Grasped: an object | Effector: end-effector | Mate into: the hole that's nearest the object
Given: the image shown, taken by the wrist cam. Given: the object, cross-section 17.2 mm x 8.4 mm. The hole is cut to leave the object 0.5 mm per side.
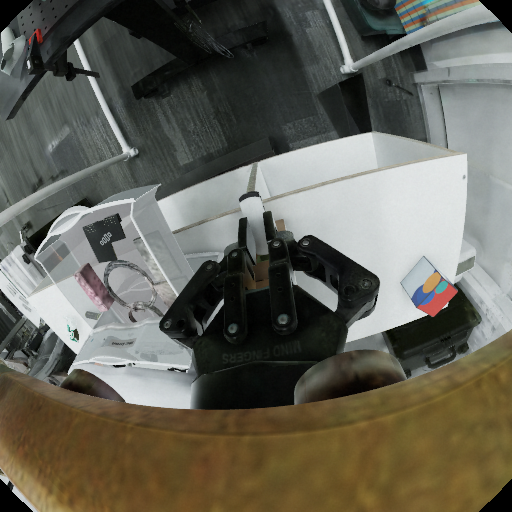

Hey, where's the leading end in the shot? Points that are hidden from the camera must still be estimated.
(268,253)

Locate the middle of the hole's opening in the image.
(269,256)

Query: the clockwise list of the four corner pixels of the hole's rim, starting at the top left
(259,256), (279,251), (279,256), (259,261)

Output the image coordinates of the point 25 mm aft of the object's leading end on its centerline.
(259,227)

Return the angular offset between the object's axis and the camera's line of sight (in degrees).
66

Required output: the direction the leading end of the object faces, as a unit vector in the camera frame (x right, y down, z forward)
[0.30, 0.87, 0.40]

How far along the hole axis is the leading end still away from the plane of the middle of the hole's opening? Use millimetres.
4 mm

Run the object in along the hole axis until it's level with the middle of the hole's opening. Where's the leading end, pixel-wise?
(269,257)

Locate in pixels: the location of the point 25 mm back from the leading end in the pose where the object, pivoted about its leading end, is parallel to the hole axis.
(259,229)

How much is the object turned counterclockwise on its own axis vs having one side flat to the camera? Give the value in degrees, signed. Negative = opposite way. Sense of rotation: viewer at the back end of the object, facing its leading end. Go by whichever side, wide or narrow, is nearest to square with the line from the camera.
-8

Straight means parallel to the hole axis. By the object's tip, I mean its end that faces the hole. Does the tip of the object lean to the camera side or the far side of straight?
It leans to the camera side, by 7°.
